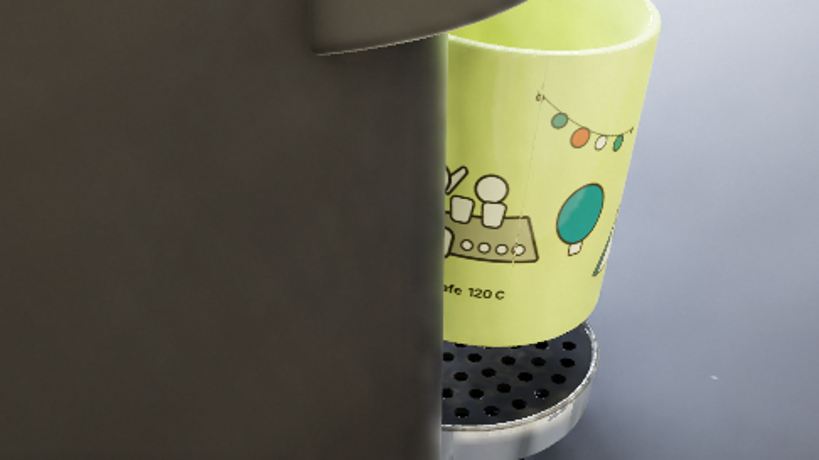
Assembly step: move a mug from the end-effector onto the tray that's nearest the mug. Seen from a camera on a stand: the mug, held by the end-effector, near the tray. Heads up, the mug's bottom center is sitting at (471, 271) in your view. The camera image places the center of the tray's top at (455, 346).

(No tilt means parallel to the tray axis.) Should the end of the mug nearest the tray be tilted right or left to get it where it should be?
right
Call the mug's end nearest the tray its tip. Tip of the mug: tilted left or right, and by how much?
Left by 6°
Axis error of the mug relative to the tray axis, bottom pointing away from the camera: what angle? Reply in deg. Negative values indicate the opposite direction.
-1
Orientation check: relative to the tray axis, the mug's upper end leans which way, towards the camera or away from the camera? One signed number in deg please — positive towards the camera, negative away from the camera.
-1
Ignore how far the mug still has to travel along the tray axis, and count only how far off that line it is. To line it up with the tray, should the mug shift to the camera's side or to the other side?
the camera's side
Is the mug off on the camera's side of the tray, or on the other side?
the other side
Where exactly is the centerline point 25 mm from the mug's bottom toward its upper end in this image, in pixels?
(481, 205)
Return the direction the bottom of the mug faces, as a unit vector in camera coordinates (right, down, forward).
[-0.10, 0.88, 0.46]
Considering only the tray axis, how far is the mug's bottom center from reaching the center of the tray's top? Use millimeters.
23.4 mm
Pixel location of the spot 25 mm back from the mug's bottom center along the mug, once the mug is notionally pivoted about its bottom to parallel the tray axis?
(473, 205)
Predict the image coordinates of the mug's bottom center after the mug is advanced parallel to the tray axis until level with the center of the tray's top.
(469, 329)
